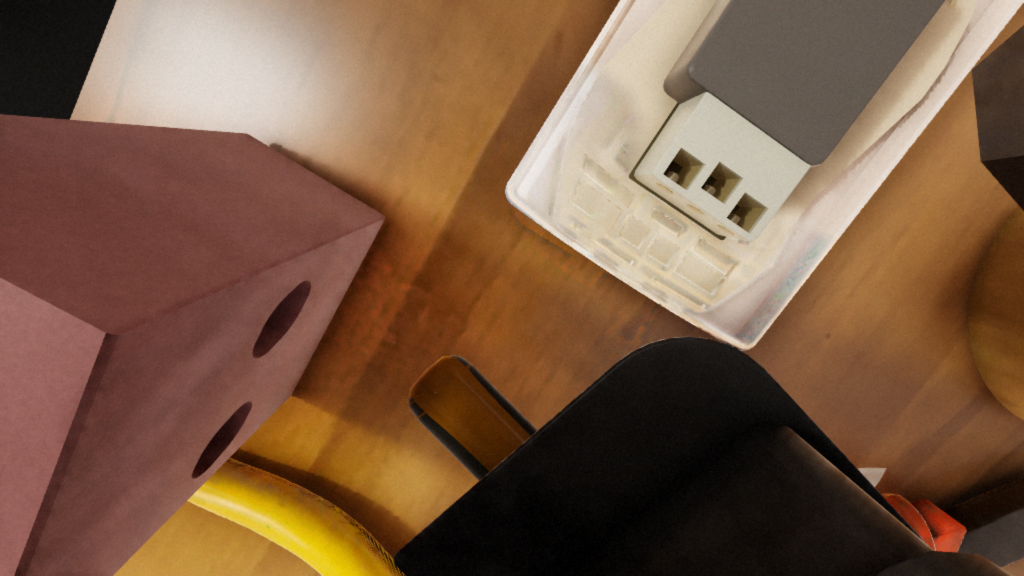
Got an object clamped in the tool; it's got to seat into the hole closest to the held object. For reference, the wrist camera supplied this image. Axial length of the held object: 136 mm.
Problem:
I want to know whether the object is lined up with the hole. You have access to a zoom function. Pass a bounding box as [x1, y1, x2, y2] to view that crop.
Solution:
[170, 136, 610, 576]
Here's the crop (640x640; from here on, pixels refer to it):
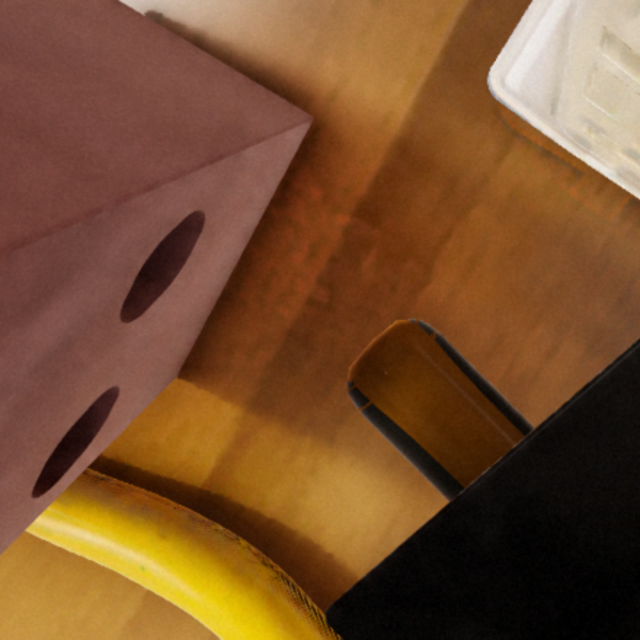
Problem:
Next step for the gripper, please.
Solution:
Swing the object's back end 15.2° toward the top of the picture, pivoting on its leading end. Move the object 4.7 mm toward the bottom of the picture and 1.4 mm nearer to the camera. Then slide it straight in.
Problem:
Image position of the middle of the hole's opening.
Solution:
(165, 266)
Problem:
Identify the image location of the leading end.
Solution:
(370, 341)
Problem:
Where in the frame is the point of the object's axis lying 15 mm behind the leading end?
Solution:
(441, 412)
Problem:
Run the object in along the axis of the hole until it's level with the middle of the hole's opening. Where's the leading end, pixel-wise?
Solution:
(187, 238)
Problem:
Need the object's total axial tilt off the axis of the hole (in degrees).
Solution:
15.2
